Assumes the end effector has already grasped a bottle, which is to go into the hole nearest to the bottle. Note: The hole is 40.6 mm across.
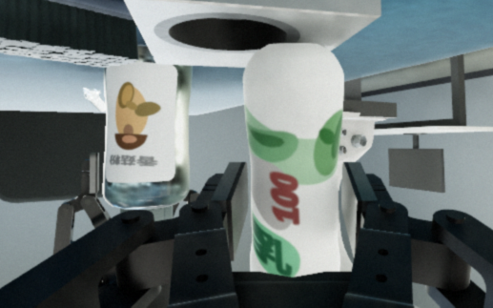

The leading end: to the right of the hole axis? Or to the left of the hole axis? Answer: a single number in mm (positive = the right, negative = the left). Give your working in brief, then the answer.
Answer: Leading end at (293, 44), hole at (229, 36)
Gap along the axis ≈ 2.8 mm
Pushed straight in, it lands at (293, 36)
Its miss has a component of 63.8 px to the right
Scale that way ≈ 2.86 px/mm
Offset = 63.8 / 2.86 = 22.3 mm
=> 22.3
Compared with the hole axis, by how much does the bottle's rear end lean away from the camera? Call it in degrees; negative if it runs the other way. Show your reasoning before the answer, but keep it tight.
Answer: If it were straight, the bottle would be seen about 75° from end-on
It's seen about 93° from end-on
Its rear end leans 93 - 75 = 18° further from the camera, so its leading end points nearer to the camera
=> 18
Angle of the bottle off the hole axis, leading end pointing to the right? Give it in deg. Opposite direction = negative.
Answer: -1
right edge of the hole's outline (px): (287, 37)
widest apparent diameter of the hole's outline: 119 px
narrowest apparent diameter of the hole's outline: 32 px
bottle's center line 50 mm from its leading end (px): (294, 177)
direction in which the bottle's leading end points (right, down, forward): [0.00, -0.97, -0.23]
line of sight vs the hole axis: 74°
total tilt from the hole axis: 17°
